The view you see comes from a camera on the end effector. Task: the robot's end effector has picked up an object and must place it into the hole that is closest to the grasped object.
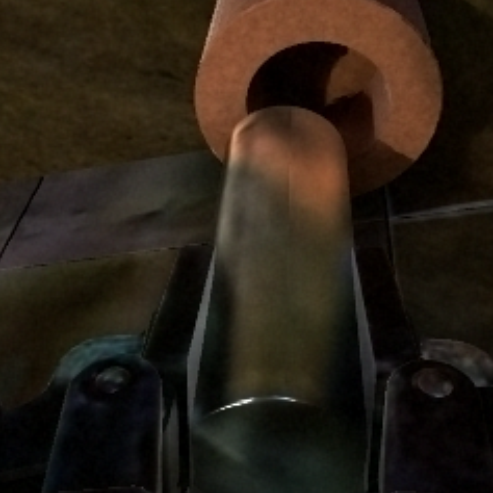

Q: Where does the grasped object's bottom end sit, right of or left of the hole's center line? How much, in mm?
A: 7.6 mm left
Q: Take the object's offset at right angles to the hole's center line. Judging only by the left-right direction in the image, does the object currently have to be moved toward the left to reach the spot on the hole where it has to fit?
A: No
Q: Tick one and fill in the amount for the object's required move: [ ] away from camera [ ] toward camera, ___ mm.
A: Toward camera, 12.7 mm
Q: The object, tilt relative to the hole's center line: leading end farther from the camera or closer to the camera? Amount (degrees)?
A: 0.5 degrees farther
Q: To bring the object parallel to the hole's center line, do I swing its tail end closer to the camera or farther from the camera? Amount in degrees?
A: 0.5 degrees farther
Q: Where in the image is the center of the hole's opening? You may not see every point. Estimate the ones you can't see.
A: [318, 106]
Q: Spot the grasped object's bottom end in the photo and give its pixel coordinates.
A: [285, 155]
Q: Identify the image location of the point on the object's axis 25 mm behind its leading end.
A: [283, 224]
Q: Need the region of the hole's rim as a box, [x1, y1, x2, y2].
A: [246, 41, 391, 164]
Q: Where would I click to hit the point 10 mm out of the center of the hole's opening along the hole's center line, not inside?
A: [319, 130]
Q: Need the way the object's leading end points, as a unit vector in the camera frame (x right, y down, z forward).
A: [0.00, -0.53, 0.85]
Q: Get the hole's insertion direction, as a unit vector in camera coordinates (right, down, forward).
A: [0.01, -0.54, 0.84]
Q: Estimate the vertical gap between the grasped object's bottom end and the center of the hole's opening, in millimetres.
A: 2.0
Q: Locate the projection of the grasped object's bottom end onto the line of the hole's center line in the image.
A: [318, 111]
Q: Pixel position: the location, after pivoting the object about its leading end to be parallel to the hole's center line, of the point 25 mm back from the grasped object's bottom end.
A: [282, 225]
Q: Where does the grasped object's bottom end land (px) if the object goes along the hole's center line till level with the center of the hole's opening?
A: [286, 150]
